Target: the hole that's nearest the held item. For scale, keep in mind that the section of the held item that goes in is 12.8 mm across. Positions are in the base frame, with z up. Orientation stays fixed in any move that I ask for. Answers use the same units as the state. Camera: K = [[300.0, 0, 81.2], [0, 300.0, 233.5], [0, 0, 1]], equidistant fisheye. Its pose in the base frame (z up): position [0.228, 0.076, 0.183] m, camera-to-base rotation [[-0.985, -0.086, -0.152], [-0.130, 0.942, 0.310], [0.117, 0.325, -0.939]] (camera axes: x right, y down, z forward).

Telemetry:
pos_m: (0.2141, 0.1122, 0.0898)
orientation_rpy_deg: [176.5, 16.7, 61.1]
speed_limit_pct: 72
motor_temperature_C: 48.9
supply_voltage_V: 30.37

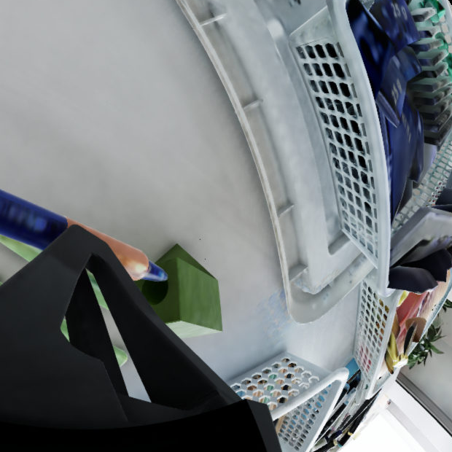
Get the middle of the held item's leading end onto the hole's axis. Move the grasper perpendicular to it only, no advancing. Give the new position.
(0.2183, 0.1189, 0.0872)
